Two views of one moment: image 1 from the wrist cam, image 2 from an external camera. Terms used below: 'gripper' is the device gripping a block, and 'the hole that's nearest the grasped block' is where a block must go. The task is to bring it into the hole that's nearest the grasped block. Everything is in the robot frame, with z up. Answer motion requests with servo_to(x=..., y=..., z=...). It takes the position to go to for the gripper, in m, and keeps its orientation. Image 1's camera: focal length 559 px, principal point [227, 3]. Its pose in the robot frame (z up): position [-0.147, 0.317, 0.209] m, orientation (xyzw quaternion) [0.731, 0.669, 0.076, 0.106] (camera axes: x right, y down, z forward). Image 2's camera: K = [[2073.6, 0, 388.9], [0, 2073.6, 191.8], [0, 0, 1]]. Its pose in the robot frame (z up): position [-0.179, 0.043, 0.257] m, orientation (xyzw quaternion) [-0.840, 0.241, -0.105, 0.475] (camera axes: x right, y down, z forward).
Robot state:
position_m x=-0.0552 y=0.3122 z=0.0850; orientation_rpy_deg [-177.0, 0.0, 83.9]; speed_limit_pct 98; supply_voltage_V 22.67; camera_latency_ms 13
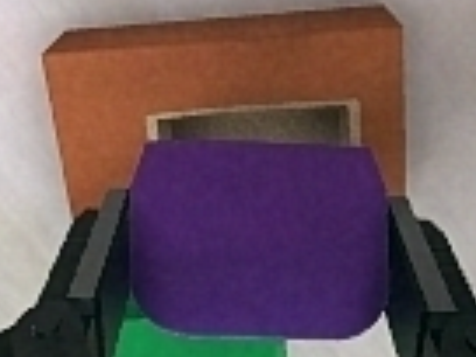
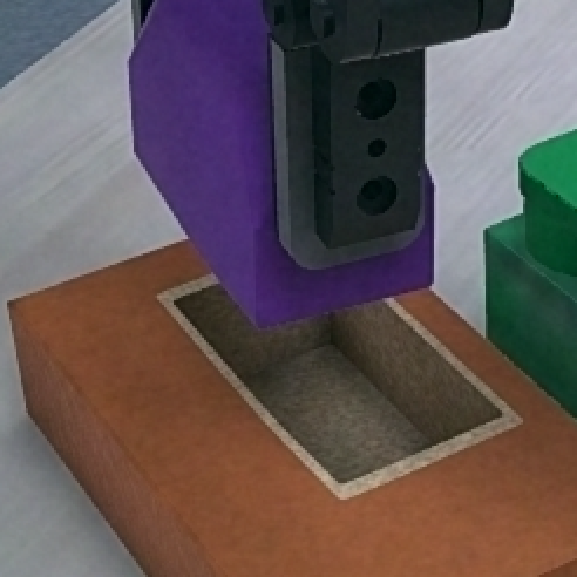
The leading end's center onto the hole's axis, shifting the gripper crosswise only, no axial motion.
servo_to(x=-0.0471, y=0.3119, z=0.0850)
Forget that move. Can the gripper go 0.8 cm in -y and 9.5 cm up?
servo_to(x=-0.0552, y=0.3042, z=0.1800)
